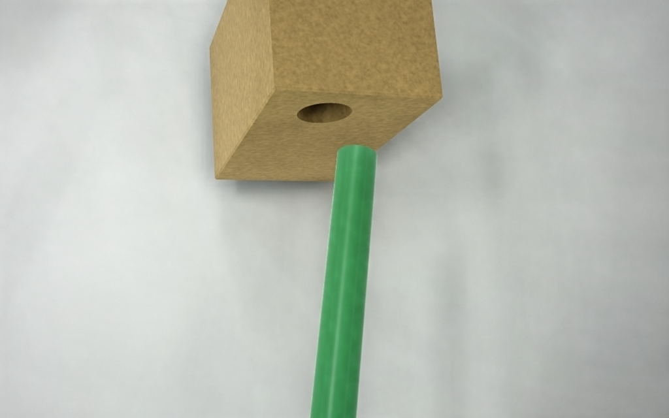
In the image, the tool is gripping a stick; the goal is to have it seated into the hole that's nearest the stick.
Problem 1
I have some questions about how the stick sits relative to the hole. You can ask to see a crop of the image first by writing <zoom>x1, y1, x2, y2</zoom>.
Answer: <zoom>230, 20, 530, 320</zoom>
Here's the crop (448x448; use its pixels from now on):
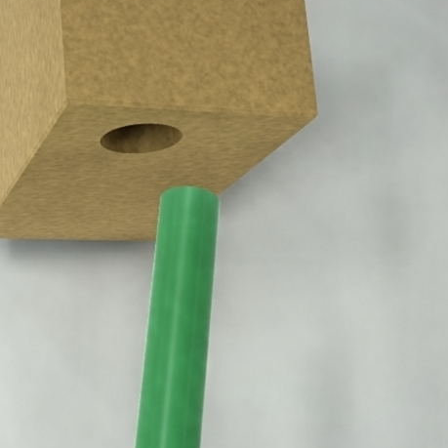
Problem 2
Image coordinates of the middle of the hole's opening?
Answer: (141, 139)
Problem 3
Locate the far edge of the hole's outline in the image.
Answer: (143, 153)
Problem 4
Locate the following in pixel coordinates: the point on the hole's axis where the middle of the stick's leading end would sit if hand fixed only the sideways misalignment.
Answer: (147, 219)
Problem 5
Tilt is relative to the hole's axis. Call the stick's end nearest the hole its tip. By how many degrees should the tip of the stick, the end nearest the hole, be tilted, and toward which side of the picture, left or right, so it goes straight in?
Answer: 9.6° to the left
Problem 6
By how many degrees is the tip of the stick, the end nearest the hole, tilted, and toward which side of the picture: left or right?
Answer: 9.6° to the right
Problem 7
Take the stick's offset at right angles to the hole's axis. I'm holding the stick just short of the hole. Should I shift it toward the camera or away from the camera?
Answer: I should shift it away from the camera.
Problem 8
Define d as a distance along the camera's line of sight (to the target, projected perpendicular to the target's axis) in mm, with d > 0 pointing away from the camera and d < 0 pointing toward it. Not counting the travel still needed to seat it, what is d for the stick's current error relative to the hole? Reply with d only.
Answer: -7
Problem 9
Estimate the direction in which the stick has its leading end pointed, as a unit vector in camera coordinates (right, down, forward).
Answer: [0.10, -0.91, 0.39]
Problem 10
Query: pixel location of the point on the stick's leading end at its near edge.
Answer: (190, 186)
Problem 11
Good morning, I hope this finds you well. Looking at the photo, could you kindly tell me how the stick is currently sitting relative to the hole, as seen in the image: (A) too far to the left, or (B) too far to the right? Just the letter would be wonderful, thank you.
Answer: B
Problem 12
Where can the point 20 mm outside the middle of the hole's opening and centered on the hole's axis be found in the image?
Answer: (151, 274)
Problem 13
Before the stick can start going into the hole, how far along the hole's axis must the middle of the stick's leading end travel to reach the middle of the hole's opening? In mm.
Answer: 12 mm
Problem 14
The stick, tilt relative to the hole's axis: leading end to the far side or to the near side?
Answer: Far side
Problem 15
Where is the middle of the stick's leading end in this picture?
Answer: (190, 200)
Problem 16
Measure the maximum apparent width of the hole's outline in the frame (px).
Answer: 83 px
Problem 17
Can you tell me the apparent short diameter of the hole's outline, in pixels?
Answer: 29 px
